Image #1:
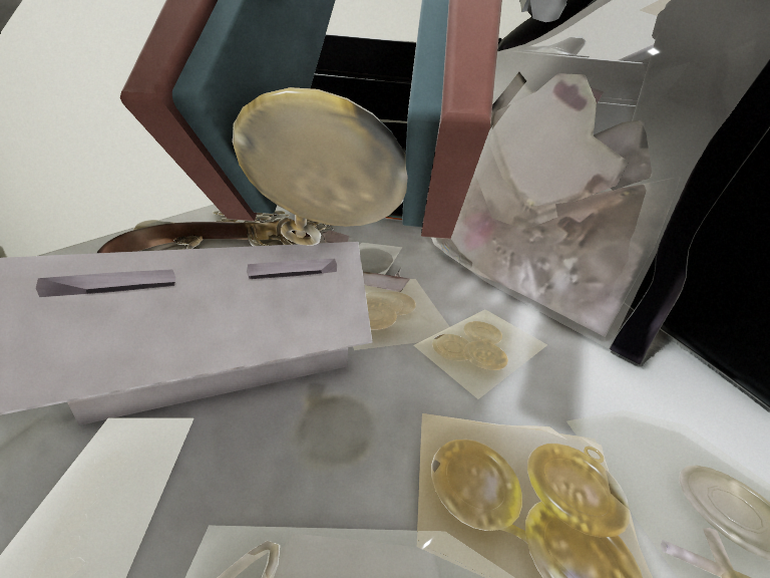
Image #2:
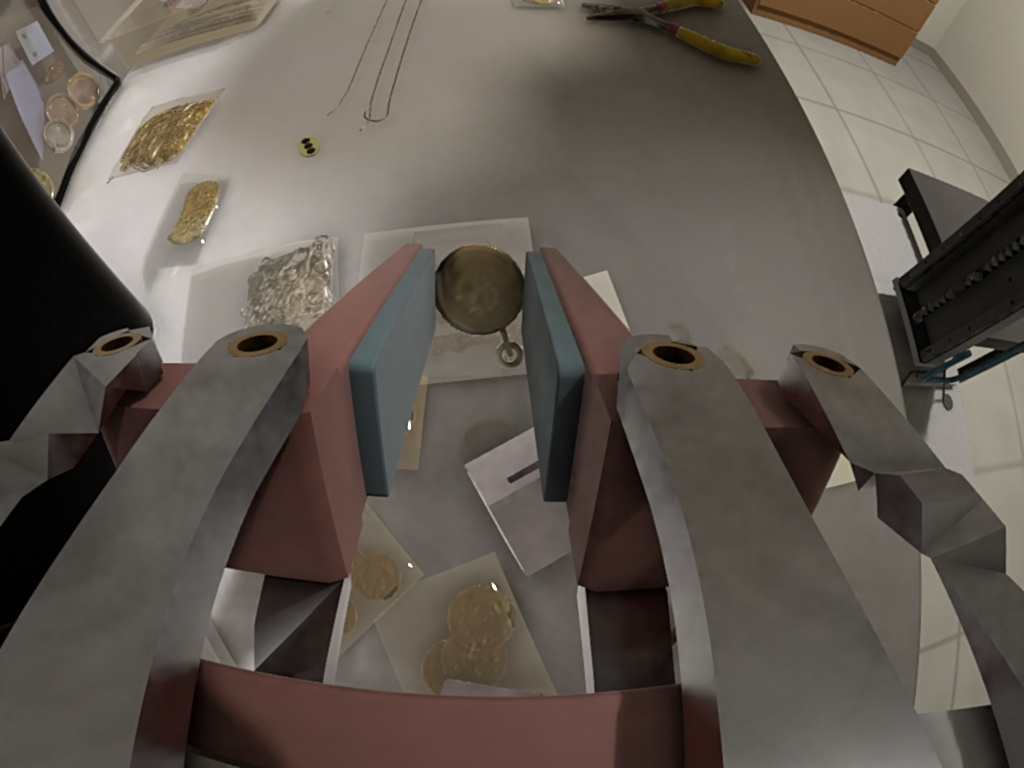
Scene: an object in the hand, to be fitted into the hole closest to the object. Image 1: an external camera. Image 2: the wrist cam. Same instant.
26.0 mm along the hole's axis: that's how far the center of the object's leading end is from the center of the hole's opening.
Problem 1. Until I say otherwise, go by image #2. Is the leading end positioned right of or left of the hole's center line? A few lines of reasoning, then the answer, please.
Leading end at [515, 367], hole at [546, 459]
Gap along the axis ≈ 26.0 mm
Pushed straight in, it lands at [555, 455]
Its miss has a component of 9.5 px right
Scale that way ≈ 3.87 px/mm
Offset = 9.5 / 3.87 = 2.5 mm
Answer: right

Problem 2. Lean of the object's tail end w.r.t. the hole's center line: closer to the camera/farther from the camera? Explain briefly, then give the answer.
If it were straight, the object would be seen about 74° from end-on
It's seen about 66° from end-on
Its tail end leans 74 - 66 = 8° closer to the camera, so its leading end points farther from the camera
Answer: closer

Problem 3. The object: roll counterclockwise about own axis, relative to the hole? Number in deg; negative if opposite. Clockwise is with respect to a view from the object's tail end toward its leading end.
-20
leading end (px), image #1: [298, 241]
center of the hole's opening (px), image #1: [294, 268]
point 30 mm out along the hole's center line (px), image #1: [315, 237]
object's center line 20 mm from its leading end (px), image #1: [322, 178]
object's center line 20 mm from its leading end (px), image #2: [480, 293]
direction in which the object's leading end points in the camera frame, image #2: [0.39, 0.81, 0.43]
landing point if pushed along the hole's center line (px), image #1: [284, 267]

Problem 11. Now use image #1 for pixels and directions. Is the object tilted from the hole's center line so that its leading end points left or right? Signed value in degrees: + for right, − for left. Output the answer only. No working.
-1

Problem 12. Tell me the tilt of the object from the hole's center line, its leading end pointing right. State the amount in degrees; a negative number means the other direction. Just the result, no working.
-1
